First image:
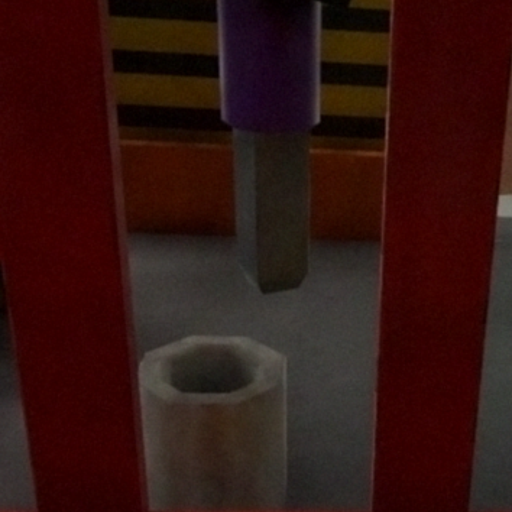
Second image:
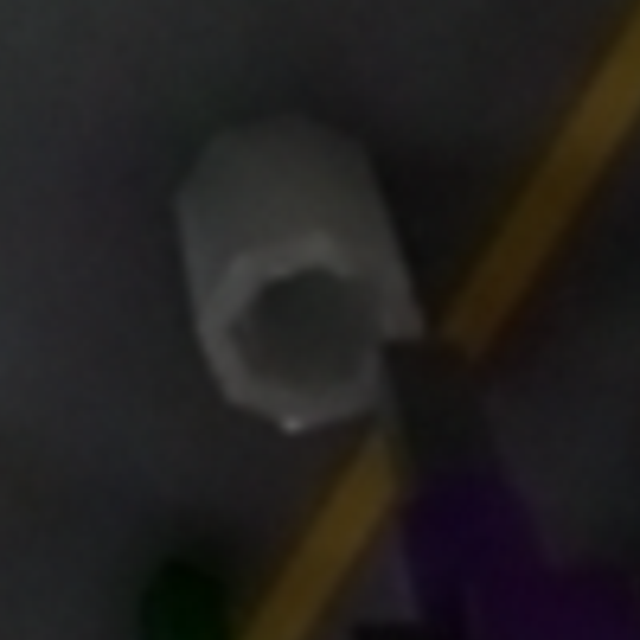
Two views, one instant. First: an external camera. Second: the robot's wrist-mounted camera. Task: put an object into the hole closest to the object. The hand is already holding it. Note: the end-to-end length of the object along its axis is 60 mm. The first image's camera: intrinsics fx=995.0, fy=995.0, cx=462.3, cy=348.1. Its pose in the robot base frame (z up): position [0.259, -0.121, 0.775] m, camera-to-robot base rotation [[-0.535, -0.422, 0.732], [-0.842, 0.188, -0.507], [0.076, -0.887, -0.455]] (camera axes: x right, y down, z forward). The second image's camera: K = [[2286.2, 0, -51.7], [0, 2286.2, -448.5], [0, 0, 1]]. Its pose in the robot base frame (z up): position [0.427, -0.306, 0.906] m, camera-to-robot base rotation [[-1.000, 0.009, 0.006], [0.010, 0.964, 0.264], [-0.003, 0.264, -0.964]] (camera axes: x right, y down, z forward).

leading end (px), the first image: (273, 285)
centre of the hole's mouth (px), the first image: (212, 367)
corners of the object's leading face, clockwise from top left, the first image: (242, 280), (285, 273), (304, 290), (260, 298)
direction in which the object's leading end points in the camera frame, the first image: [-0.07, 0.89, 0.45]
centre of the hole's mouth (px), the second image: (312, 331)
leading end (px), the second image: (413, 361)
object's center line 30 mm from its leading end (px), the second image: (480, 579)
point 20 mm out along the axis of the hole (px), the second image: (343, 457)
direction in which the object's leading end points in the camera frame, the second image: [0.01, -0.26, 0.96]
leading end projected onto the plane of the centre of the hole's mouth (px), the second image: (383, 269)
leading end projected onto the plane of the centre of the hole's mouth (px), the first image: (274, 378)
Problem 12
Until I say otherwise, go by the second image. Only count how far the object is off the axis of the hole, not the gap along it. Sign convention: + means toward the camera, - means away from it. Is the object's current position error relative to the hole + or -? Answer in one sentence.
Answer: The error is +.
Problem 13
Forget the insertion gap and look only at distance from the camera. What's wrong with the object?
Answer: Too close to the camera.
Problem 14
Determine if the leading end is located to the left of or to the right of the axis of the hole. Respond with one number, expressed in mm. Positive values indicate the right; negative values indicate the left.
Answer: 8.8
